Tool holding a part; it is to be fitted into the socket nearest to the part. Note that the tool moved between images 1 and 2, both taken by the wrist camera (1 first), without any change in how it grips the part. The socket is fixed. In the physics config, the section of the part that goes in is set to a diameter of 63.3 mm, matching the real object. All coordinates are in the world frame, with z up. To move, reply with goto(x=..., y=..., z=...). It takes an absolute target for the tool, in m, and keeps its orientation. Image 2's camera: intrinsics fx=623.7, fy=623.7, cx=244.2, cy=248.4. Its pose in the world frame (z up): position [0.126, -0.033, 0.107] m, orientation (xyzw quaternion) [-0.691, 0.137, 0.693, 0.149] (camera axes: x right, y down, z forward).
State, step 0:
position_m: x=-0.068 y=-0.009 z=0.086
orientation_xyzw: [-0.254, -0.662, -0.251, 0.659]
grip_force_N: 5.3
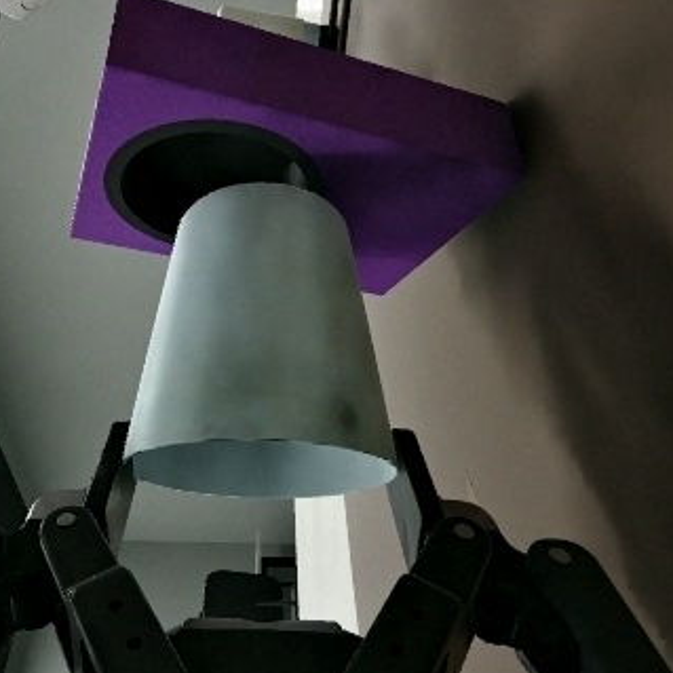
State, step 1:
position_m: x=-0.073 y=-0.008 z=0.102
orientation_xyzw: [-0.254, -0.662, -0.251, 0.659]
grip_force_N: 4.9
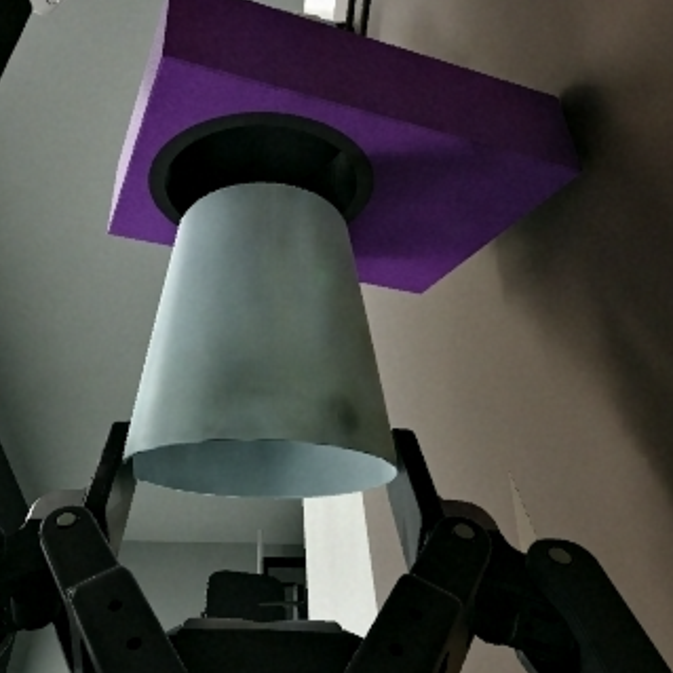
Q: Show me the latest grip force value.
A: 4.9 N

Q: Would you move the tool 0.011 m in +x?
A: goto(x=-0.062, y=-0.008, z=0.102)
